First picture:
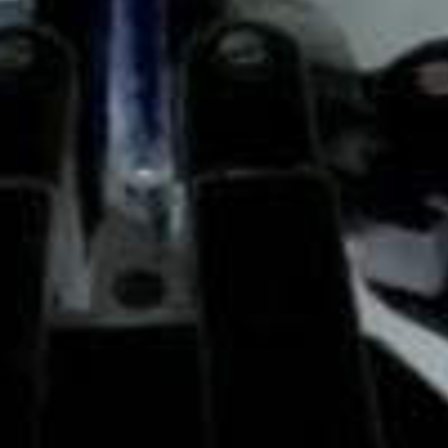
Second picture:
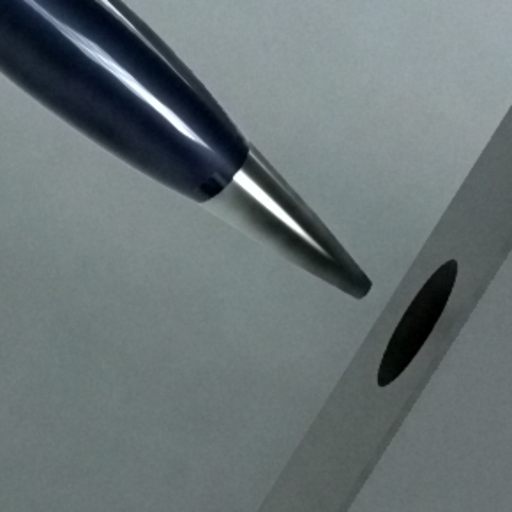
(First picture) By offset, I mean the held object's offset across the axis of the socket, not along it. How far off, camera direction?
5.0 mm too far from the camera.

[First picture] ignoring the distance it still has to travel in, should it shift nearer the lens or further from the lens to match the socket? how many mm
nearer the lens, 5.0 mm

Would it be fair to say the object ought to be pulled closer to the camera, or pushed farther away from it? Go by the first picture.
pulled

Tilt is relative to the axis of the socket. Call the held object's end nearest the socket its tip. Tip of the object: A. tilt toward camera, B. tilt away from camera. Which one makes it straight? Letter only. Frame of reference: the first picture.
A

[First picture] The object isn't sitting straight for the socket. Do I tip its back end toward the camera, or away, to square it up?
Away

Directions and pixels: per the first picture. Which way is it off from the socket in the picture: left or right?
Right

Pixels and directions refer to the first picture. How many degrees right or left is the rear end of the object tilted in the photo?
2.4° left.

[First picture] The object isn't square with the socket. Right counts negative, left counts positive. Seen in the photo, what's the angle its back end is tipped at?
2.4°

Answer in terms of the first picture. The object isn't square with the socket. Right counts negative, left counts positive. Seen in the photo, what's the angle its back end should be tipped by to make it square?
-2.4°
